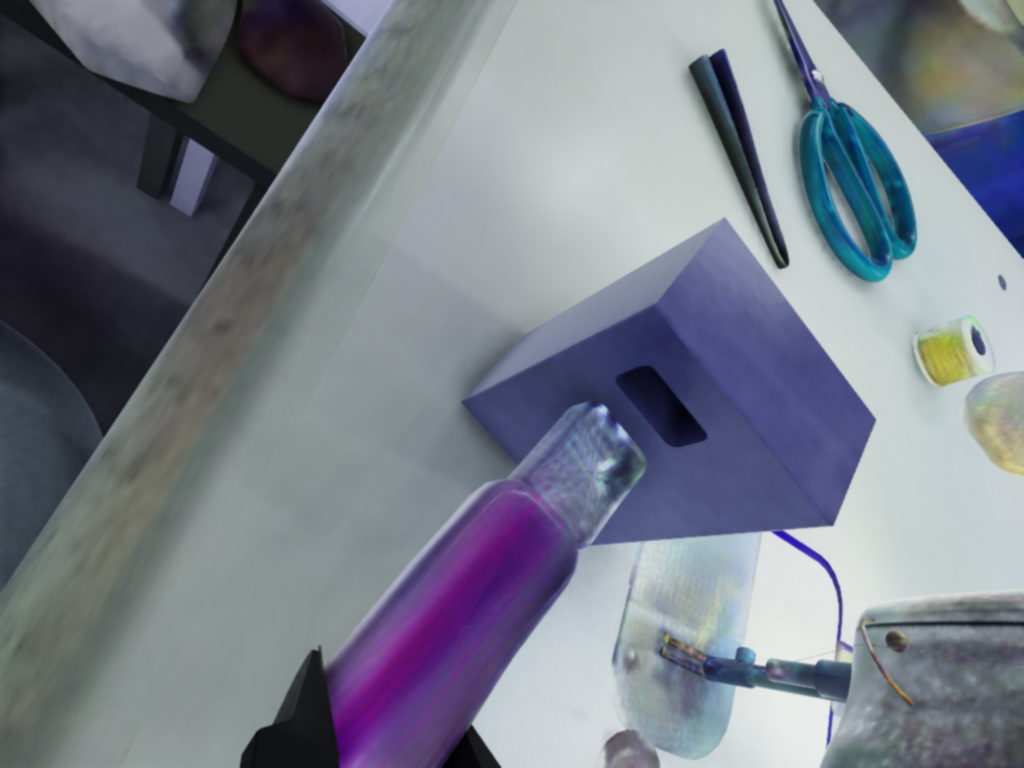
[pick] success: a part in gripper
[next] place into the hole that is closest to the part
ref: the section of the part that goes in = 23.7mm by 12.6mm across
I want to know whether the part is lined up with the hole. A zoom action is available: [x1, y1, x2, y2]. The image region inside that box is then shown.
[380, 250, 820, 690]
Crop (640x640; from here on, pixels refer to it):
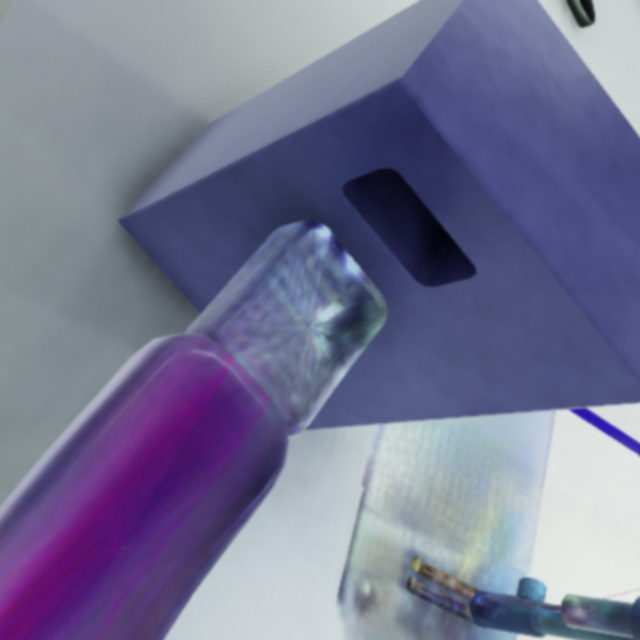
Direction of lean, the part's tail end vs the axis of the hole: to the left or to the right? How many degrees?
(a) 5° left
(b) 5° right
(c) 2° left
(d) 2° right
c
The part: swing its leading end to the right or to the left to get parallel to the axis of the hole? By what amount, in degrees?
Left, 2°
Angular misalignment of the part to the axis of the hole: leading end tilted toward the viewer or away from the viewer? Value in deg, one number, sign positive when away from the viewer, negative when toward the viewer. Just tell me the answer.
-3
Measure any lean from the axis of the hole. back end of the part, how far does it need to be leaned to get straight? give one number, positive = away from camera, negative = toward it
-3°
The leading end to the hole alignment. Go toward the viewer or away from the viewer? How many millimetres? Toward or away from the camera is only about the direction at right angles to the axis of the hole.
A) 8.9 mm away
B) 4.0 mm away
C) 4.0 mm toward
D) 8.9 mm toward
D
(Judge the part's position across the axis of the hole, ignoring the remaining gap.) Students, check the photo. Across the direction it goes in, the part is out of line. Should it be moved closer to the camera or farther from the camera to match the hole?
Closer
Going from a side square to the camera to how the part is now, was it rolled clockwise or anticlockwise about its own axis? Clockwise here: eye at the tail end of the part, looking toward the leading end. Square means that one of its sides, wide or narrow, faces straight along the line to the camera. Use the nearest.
Clockwise
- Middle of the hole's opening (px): (408, 229)
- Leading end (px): (338, 262)
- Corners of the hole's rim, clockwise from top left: (336, 185), (391, 163), (482, 275), (422, 289)
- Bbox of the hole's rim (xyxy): [336, 163, 482, 289]
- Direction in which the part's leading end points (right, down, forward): [0.60, -0.63, 0.49]
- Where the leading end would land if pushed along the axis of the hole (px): (359, 234)
